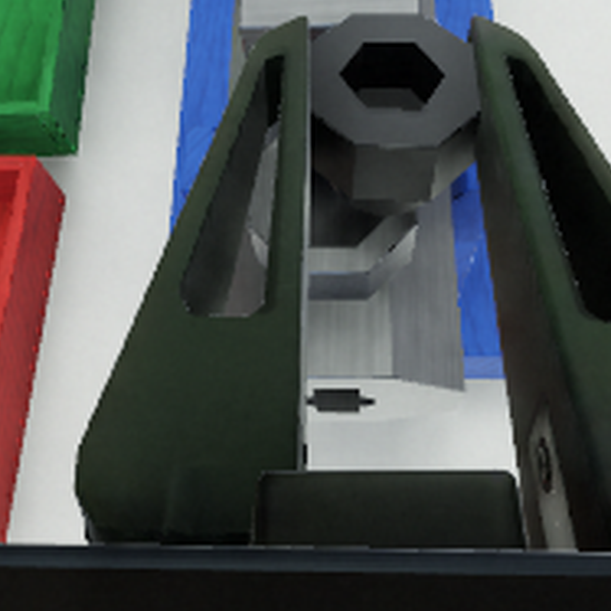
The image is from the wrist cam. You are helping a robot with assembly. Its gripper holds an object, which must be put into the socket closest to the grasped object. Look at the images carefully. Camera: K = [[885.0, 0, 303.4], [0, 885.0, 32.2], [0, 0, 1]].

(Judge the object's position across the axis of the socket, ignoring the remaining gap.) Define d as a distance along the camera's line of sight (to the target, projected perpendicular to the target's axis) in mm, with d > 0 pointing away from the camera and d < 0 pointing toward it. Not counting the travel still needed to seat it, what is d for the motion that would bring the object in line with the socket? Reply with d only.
-1.5

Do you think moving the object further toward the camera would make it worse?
No

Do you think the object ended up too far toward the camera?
No

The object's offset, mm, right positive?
7.9 mm

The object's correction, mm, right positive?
-7.9 mm

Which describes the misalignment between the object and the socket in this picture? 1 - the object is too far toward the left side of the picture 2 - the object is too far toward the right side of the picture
2

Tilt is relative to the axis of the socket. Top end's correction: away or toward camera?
toward

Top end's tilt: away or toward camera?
away

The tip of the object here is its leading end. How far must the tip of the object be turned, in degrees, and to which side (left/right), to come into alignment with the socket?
2 degrees, right

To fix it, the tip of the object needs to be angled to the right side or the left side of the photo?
It needs to be angled to the right side.
